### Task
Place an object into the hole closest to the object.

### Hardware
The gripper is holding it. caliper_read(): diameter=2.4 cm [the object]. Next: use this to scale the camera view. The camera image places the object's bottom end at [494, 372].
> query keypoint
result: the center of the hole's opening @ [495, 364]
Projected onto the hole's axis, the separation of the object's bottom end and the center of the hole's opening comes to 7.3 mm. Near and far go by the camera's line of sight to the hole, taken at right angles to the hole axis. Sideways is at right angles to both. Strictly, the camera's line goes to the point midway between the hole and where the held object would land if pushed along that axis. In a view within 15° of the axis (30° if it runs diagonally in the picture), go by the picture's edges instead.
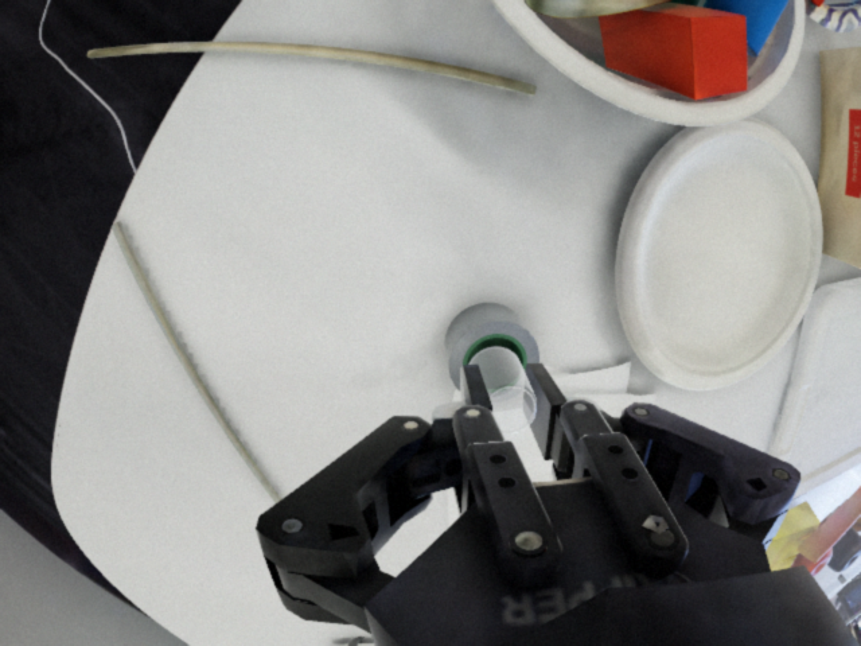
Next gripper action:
Swing the object's back end 5° away from the camera, pivoting on its leading end. Move the object 1.8 mm right. Then slide it straight in.
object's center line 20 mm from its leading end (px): [502, 393]
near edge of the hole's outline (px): [485, 340]
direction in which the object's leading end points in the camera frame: [-0.03, -0.29, 0.96]
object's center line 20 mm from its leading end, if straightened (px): [503, 396]
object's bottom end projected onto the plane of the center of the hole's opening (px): [491, 365]
